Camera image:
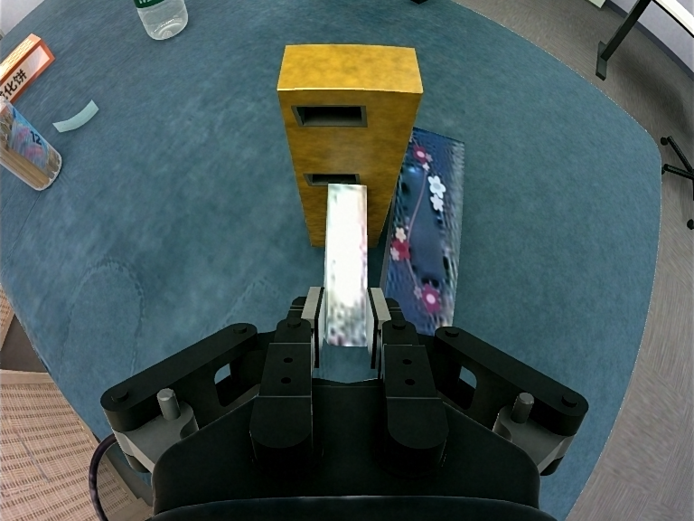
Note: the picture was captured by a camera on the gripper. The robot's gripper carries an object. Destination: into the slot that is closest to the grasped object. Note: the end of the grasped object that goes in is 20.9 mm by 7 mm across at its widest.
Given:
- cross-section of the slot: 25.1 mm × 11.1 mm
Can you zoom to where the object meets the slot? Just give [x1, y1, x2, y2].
[280, 160, 460, 340]
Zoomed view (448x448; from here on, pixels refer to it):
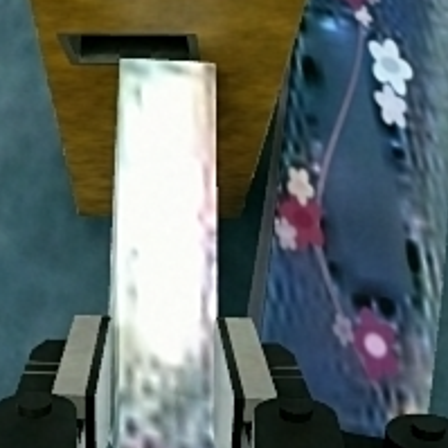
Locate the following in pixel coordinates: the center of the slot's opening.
(130, 49)
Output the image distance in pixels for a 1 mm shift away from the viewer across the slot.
2.5
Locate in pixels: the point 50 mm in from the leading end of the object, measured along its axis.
(162, 307)
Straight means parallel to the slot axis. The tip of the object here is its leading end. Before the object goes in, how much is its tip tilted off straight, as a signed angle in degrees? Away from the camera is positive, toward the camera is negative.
-9°
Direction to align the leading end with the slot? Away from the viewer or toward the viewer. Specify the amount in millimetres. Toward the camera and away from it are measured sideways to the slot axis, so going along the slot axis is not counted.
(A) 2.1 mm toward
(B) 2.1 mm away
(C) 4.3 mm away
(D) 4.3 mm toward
D
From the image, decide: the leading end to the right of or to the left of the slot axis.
right
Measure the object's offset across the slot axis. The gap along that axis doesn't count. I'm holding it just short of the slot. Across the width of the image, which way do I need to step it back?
To the left.
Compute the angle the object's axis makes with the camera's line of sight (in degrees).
69 degrees
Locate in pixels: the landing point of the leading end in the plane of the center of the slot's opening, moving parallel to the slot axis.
(167, 60)
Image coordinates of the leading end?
(167, 65)
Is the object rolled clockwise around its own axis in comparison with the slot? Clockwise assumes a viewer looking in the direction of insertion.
yes
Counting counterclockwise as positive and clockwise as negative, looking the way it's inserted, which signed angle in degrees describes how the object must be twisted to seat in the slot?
6°
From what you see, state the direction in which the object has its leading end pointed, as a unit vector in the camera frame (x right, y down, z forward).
[0.02, -0.99, 0.14]
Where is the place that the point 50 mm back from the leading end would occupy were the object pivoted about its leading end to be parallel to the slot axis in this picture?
(166, 300)
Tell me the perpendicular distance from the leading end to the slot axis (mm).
8.8 mm
